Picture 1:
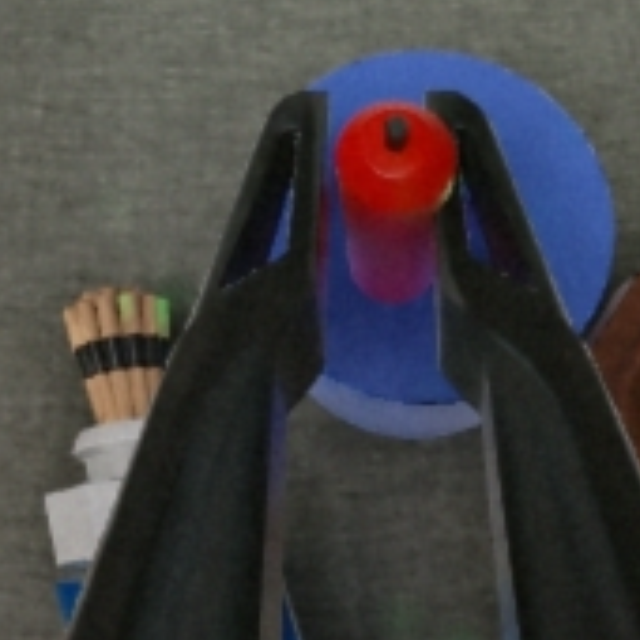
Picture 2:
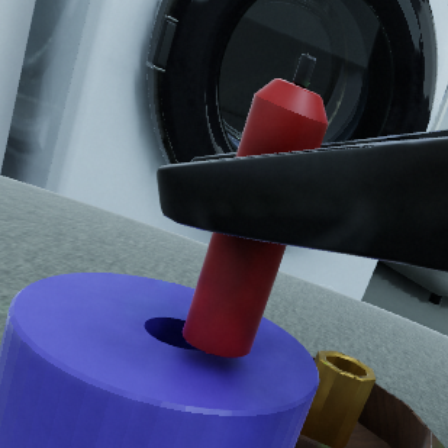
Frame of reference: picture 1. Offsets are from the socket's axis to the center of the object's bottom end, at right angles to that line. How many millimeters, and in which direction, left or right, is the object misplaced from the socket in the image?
3 mm, left
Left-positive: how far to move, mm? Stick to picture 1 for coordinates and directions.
-3 mm
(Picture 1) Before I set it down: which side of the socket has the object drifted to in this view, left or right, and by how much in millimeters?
Left, 3 millimeters
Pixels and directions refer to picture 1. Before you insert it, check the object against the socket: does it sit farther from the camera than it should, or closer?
Closer
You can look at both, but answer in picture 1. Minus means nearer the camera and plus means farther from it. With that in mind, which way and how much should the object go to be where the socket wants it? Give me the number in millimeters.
+7 mm
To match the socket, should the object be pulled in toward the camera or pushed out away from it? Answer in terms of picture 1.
Pushed out
